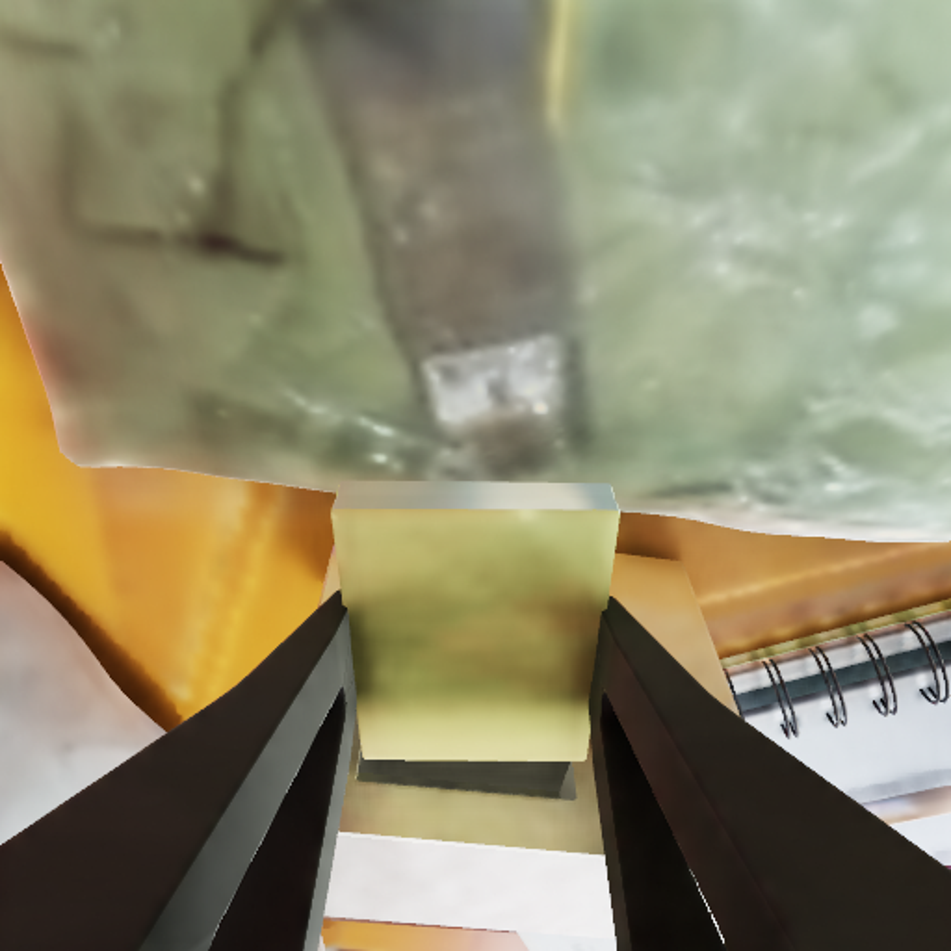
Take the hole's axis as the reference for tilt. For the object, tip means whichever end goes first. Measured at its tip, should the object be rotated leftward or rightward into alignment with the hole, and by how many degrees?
Leftward, 8.7°

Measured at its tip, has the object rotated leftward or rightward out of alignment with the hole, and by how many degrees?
Rightward, 8.7°
